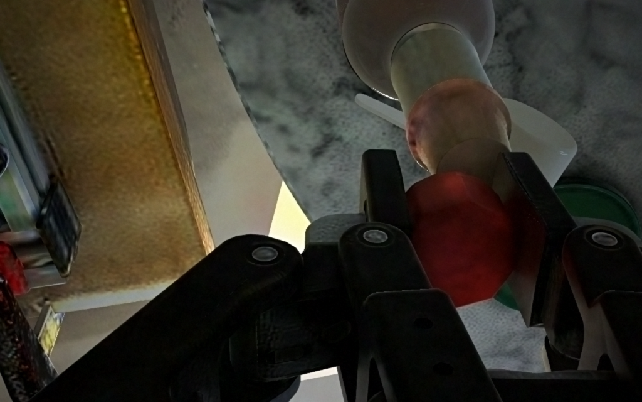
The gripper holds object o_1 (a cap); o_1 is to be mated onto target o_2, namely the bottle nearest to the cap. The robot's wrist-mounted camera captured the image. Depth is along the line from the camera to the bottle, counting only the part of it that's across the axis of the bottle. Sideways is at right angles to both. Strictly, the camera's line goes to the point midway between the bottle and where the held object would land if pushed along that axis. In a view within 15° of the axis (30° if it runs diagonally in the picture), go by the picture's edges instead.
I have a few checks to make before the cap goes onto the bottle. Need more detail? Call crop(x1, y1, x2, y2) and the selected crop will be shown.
crop(270, 130, 530, 390)
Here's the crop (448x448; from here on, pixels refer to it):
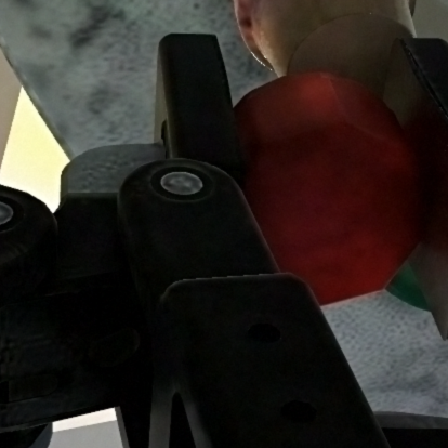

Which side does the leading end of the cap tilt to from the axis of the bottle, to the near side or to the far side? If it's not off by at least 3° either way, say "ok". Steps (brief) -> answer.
Leading end at (304, 160)
10 mm back along its center line: (317, 201)
If it were straight, that would be at (319, 209)
The difference has a component of 7.9 px to the near side
At about 6.57 px/mm, that's 7.9 / 6.57 = 1.2 mm
Its back end leans asin(1.2 / 10) = 7° that way, so its leading end points to the far side
Answer: Far side
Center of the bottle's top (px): (353, 72)
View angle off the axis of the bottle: 34°
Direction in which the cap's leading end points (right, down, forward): [-0.01, -0.46, 0.89]
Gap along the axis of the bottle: 15.0 mm
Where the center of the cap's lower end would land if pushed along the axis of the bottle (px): (284, 96)
